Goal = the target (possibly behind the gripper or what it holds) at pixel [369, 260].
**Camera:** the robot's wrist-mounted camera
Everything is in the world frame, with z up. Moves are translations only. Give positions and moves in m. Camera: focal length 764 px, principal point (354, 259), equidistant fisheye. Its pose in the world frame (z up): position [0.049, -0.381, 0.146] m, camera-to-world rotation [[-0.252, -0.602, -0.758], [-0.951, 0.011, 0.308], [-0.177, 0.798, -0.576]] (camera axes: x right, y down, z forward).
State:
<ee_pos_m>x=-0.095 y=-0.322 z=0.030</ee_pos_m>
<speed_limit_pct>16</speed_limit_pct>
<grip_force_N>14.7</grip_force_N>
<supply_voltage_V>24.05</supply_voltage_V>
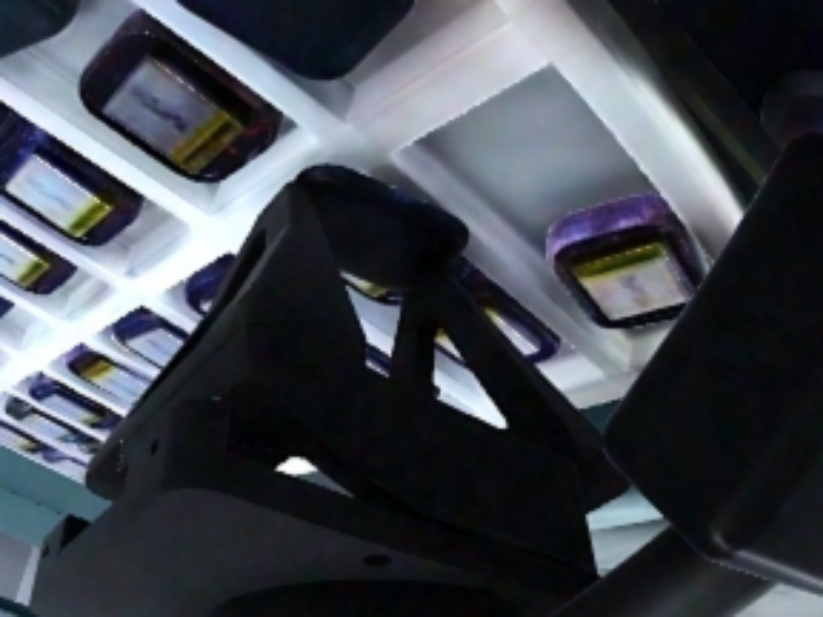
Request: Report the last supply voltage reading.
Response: 24.05 V
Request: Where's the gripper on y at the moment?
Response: -0.322 m
